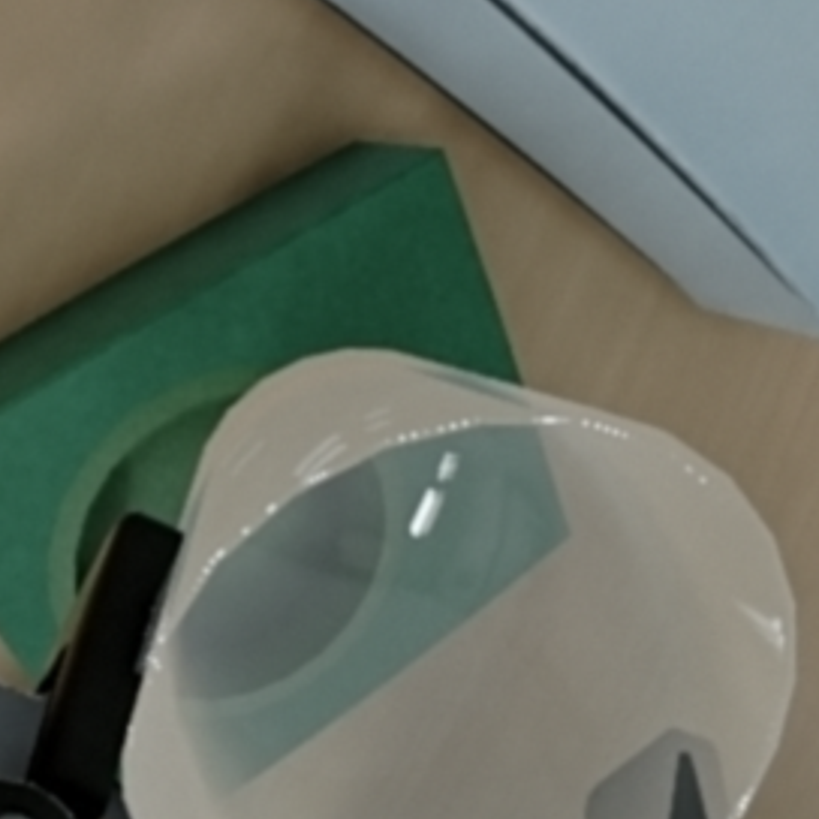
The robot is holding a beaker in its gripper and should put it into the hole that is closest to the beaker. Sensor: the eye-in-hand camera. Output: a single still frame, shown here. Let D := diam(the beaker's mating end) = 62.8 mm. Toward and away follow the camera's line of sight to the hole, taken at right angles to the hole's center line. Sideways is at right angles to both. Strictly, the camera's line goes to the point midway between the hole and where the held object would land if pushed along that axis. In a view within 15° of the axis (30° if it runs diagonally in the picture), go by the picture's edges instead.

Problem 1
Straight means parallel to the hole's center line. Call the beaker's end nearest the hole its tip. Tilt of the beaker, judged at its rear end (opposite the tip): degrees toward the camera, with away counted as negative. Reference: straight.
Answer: 19.2°
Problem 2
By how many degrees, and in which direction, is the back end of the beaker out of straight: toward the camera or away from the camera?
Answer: 19.2°, toward the camera
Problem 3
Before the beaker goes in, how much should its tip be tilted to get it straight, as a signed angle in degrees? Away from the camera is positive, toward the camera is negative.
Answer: -19.2°
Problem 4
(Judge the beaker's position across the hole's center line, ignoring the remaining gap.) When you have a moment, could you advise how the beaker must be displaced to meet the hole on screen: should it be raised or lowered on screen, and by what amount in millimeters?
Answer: Lowered, 20.4 mm
